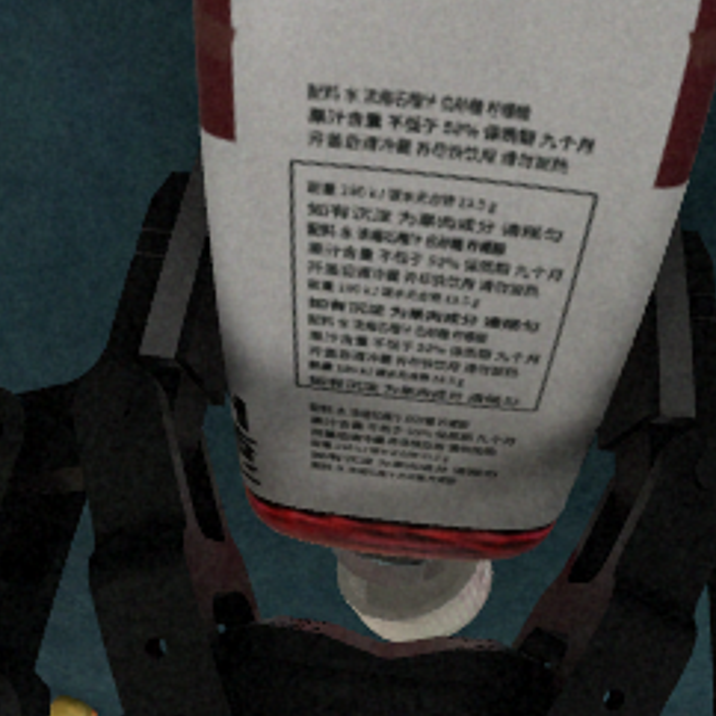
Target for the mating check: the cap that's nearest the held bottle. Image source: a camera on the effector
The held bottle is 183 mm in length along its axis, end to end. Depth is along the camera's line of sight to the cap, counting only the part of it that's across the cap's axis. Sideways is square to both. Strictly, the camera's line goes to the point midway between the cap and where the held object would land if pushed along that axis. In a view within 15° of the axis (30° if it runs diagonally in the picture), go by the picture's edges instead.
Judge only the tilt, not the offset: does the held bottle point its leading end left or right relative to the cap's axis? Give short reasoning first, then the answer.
Leading end at [394, 530]
50 mm back along its center line: [412, 392]
If it were straight, that would be at [316, 390]
The difference has a component of 82.0 px right
At about 4.99 px/mm, that's 82.0 / 4.99 = 16.4 mm
Its tail end leans asin(16.4 / 50) = 19° that way, so its leading end points left
So: left
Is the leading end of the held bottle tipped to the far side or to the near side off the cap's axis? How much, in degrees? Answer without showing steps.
far side, 13 degrees
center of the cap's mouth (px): [407, 554]
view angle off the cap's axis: 38 degrees
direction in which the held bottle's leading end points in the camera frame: [-0.06, 0.78, 0.63]
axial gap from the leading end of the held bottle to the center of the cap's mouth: 10.5 mm
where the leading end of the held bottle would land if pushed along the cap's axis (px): [406, 552]
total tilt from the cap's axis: 23 degrees
